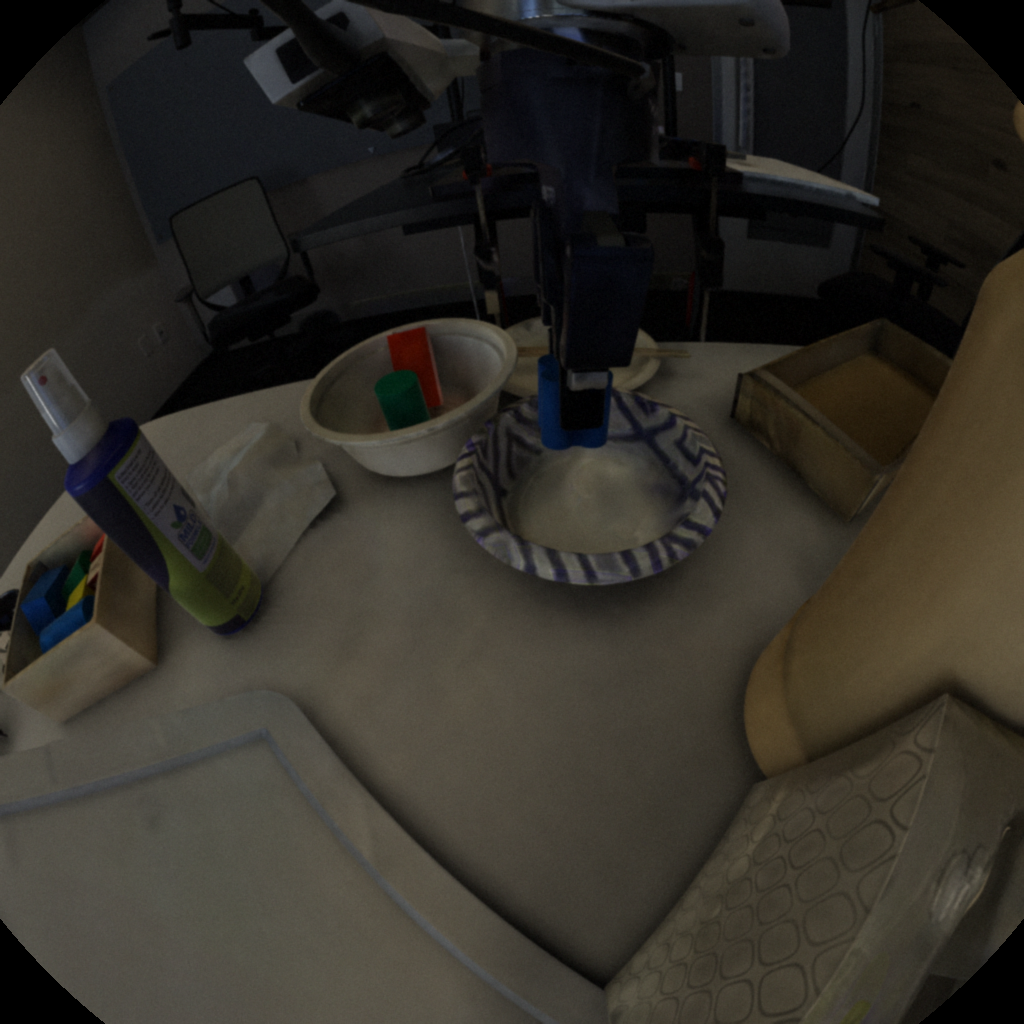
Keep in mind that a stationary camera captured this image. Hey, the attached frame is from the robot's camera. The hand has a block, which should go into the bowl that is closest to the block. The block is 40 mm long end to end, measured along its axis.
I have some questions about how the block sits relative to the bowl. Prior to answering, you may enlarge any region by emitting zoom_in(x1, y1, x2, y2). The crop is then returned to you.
zoom_in(350, 250, 850, 750)
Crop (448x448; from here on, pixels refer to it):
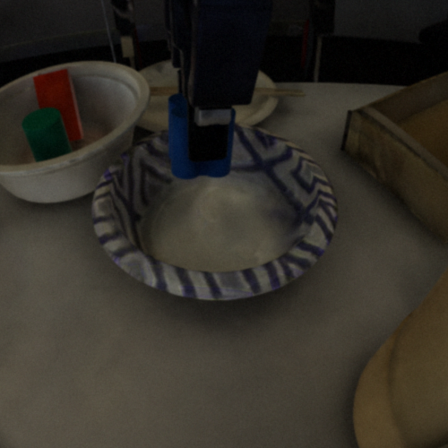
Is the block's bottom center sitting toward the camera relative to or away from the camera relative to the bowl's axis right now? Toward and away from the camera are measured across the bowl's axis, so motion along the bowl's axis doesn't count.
away
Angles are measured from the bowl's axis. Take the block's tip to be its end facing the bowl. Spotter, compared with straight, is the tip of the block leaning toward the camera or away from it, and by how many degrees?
Toward the camera, 7°
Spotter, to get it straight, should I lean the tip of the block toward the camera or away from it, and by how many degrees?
Away from the camera, 7°
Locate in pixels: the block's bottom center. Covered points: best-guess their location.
(198, 162)
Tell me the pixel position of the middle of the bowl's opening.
(214, 185)
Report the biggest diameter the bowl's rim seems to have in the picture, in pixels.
208
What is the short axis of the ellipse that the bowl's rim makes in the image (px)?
145
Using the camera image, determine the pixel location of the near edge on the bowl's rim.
(217, 272)
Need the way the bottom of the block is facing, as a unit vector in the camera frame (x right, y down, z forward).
[0.05, 0.73, 0.68]
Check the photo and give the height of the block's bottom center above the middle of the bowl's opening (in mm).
5
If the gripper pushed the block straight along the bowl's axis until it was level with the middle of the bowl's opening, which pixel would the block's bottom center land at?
(199, 168)
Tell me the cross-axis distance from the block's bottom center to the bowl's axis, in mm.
18
